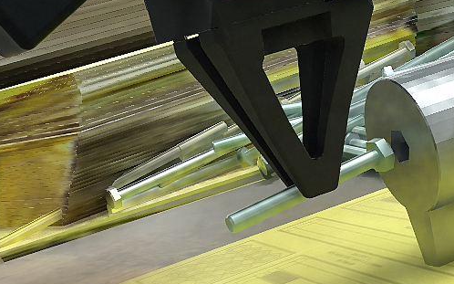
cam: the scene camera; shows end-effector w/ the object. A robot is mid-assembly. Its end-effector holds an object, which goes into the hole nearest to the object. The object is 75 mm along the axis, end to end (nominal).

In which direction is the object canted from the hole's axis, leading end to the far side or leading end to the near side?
far side

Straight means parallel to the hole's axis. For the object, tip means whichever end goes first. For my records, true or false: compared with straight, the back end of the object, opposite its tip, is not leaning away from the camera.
True

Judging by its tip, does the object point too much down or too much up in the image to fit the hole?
up

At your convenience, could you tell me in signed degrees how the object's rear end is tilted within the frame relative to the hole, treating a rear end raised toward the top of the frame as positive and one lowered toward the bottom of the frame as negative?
-5°
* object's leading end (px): (385, 152)

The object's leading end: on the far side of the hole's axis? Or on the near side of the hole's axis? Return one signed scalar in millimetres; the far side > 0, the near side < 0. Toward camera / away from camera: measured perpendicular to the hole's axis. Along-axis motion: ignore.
1

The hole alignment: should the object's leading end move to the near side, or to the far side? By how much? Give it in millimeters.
1 mm to the near side
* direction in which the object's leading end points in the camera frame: [0.84, -0.36, 0.40]
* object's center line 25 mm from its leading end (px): (336, 175)
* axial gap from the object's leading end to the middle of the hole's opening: 7 mm
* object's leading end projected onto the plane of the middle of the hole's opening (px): (399, 147)
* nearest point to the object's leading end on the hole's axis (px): (386, 151)
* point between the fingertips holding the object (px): (316, 194)
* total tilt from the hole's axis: 6°
